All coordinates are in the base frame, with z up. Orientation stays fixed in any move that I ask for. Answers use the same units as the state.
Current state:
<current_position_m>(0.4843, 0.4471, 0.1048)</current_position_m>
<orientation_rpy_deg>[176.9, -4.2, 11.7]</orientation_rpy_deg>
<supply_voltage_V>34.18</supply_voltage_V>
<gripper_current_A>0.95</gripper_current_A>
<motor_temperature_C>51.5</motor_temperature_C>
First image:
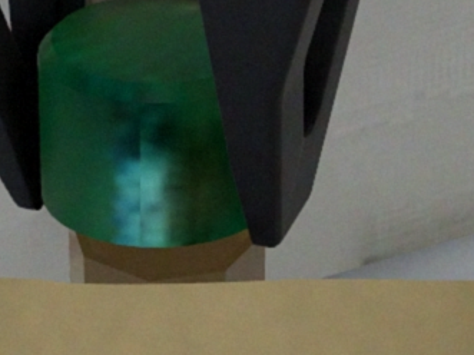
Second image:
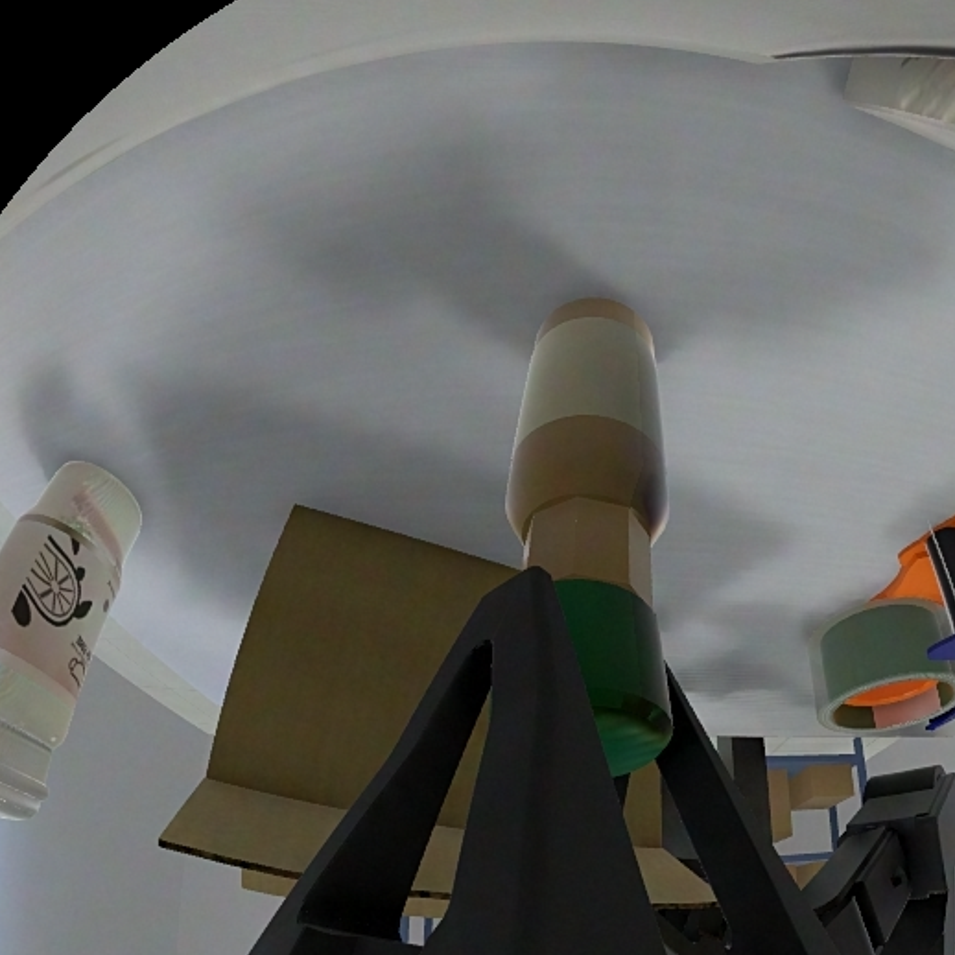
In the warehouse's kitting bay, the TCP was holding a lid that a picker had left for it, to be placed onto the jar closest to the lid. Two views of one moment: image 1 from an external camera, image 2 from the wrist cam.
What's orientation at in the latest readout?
[176.9, -4.2, 11.7]
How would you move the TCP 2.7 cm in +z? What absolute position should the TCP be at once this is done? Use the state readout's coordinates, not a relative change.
(0.4843, 0.4471, 0.1318)
